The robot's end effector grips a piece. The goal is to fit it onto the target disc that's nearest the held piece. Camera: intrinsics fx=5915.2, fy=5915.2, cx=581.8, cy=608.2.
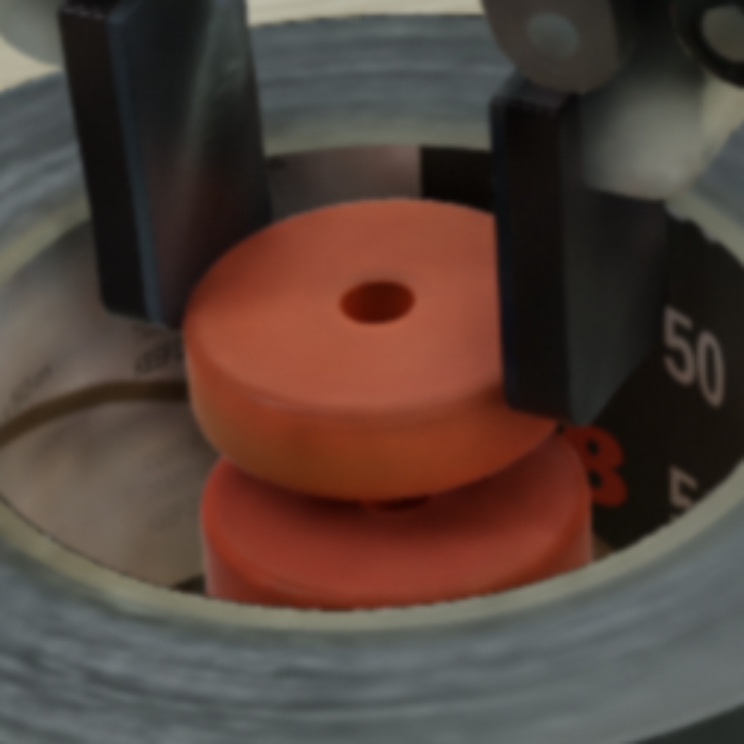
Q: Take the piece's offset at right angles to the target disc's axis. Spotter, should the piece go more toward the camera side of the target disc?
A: Yes
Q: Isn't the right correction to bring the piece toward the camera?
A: Yes
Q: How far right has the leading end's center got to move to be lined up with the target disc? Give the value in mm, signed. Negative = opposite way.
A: 0
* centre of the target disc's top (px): (394, 488)
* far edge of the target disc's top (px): (387, 378)
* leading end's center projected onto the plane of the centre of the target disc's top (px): (387, 430)
